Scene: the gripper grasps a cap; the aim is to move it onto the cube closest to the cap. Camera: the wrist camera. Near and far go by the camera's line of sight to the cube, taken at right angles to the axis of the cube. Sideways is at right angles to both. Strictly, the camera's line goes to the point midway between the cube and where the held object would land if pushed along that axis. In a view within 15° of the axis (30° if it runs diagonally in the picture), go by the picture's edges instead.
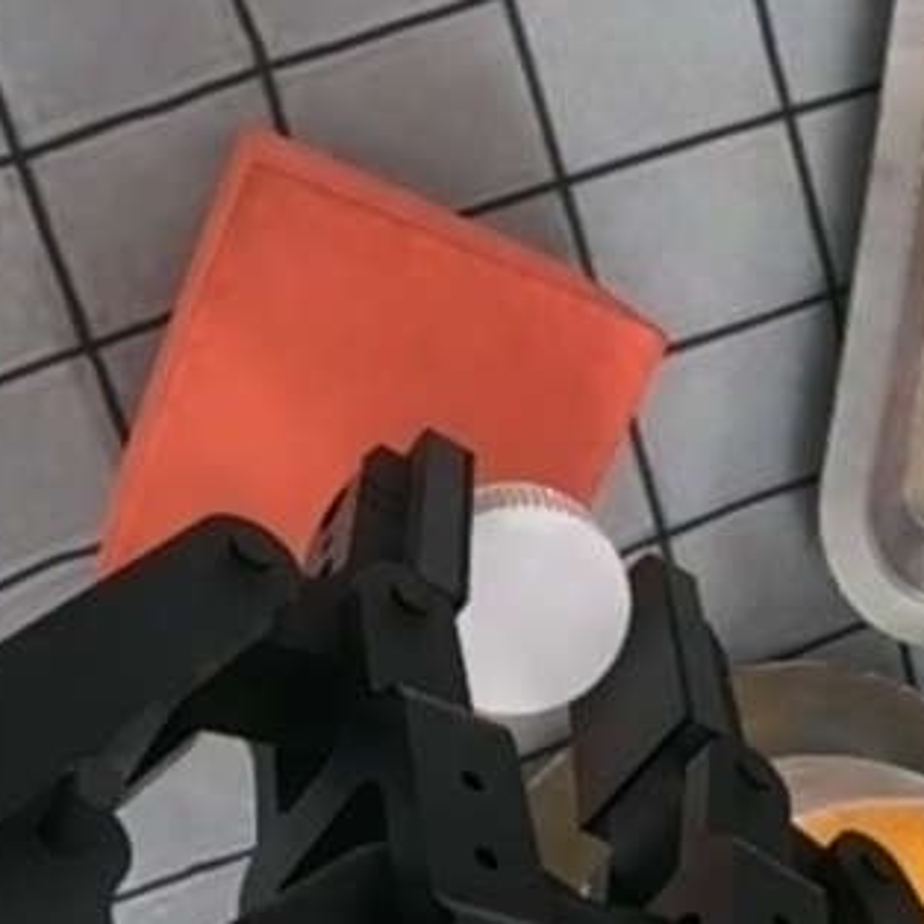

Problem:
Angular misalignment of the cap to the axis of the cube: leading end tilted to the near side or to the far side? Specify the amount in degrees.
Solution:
3 deg to the far side
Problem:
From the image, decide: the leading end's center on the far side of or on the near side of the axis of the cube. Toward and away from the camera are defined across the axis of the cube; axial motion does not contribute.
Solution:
Far side
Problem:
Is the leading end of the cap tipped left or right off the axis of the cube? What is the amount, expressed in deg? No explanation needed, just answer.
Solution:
2 deg right
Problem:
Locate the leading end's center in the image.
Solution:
(506, 584)
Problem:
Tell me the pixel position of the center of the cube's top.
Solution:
(374, 469)
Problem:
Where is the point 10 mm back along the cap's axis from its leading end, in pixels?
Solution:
(518, 610)
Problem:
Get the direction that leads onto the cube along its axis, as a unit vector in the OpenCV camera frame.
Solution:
[-0.21, -0.34, 0.92]
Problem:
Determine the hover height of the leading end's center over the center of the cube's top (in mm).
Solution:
23.4
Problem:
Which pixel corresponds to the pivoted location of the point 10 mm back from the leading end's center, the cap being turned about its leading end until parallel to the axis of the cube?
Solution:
(522, 612)
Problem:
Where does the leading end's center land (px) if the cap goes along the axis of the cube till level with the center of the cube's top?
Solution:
(475, 525)
